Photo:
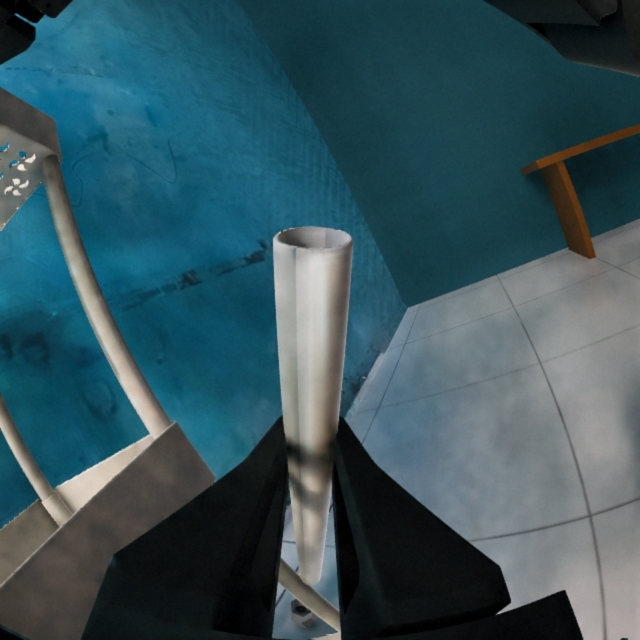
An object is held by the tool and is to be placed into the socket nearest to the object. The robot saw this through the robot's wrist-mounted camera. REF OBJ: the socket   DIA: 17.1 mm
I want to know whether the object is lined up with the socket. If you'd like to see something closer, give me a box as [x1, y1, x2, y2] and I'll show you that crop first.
[240, 510, 350, 620]
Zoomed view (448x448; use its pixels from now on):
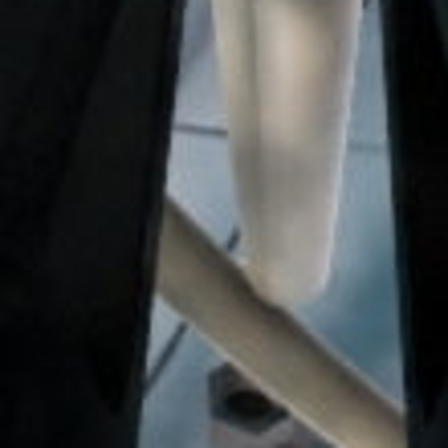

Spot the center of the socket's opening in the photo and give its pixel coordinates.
(252, 392)

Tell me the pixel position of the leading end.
(286, 270)

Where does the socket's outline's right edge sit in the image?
(283, 394)

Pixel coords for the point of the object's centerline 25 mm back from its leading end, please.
(286, 240)

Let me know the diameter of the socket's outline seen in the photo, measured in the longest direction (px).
63

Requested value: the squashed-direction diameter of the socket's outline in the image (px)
53

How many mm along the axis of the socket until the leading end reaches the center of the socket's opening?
Unclear when looking along the axis: probably 127 to 169 mm. A look from the side would settle it.

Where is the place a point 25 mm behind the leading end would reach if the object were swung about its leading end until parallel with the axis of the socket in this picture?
(296, 227)

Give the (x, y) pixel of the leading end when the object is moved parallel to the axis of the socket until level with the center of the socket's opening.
(251, 420)

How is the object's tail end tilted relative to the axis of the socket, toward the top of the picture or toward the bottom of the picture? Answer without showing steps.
down

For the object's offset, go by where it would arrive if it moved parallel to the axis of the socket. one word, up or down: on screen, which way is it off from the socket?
down

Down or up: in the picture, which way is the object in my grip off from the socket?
down

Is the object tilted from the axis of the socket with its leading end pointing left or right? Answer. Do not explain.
right

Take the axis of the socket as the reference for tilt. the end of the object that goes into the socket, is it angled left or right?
right
